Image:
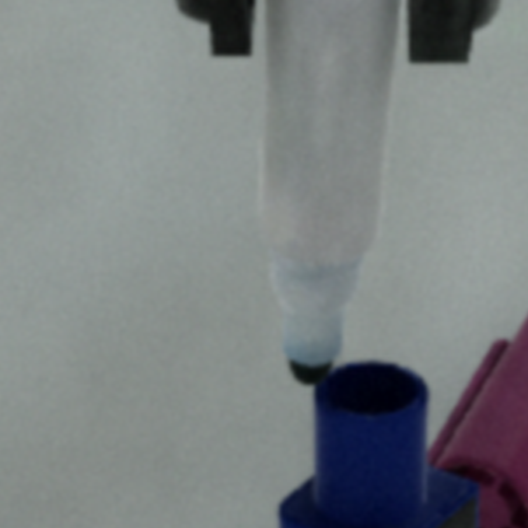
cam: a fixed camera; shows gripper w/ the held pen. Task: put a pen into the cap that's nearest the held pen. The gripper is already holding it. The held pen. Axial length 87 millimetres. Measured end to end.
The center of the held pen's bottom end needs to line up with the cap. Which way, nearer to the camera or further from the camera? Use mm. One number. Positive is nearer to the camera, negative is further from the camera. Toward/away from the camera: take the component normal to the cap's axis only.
0.3
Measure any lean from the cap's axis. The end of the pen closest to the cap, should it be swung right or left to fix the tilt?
It should be swung right.
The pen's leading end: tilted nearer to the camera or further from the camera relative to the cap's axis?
Further
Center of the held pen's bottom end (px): x=309, y=380
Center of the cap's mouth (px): x=370, y=389
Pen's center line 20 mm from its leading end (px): x=322, y=181
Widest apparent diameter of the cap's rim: 95 px
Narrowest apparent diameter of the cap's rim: 49 px
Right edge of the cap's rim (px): x=418, y=389
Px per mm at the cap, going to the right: 12.9
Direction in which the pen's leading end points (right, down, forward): [0.09, 0.73, 0.68]
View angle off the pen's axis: 48 degrees
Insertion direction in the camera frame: [0.11, 0.84, 0.54]
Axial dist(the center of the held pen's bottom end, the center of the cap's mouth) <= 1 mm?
Yes
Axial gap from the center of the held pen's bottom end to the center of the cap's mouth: 0.7 mm
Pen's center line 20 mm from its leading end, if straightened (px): x=308, y=156
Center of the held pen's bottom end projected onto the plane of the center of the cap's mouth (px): x=309, y=387
